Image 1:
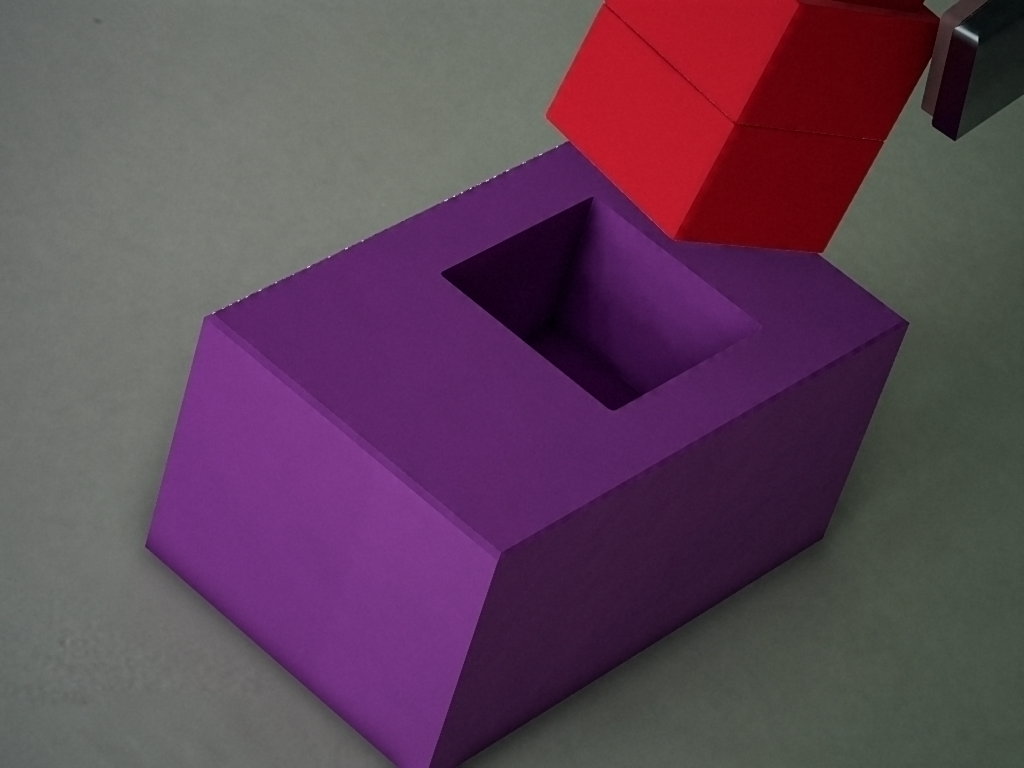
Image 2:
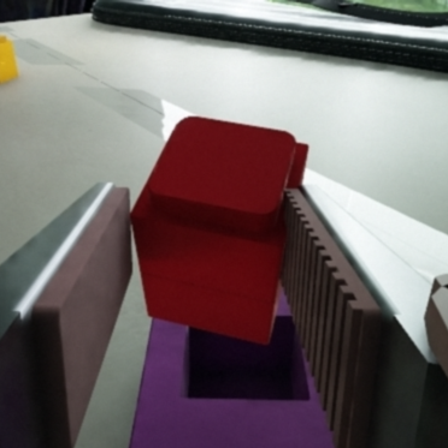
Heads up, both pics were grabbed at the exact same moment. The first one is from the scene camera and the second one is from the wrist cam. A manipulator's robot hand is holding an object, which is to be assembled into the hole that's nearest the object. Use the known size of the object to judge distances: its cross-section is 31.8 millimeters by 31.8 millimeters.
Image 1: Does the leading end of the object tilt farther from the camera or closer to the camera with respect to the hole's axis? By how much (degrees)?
closer, 16°

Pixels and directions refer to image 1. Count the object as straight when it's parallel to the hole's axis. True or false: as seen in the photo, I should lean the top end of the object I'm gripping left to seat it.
True

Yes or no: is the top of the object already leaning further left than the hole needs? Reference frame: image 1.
no

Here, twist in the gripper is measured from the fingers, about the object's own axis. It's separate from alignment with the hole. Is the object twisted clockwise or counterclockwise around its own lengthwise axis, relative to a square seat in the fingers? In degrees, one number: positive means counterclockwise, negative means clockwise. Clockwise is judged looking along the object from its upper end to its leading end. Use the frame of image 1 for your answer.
-16

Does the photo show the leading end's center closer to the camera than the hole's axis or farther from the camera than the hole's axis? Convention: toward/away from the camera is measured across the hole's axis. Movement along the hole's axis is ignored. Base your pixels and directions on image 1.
closer

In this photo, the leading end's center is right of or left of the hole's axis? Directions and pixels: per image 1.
right

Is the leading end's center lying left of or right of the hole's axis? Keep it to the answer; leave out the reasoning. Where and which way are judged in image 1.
right

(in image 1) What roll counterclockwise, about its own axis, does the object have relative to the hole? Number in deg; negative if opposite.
-14
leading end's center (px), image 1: (683, 185)
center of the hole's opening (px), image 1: (602, 300)
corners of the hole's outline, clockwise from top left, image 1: (438, 273), (593, 195), (764, 327), (612, 412)
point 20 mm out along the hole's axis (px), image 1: (638, 196)
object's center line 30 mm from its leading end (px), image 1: (779, 6)
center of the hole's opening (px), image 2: (243, 353)
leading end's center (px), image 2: (222, 281)
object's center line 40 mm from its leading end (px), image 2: (224, 172)
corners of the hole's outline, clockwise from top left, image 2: (187, 314), (296, 315), (310, 400), (179, 397)
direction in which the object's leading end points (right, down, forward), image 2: [0.01, 0.64, 0.77]
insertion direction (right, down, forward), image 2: [0.01, 0.85, 0.53]
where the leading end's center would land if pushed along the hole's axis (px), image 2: (221, 353)
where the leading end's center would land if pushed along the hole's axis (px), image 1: (635, 324)
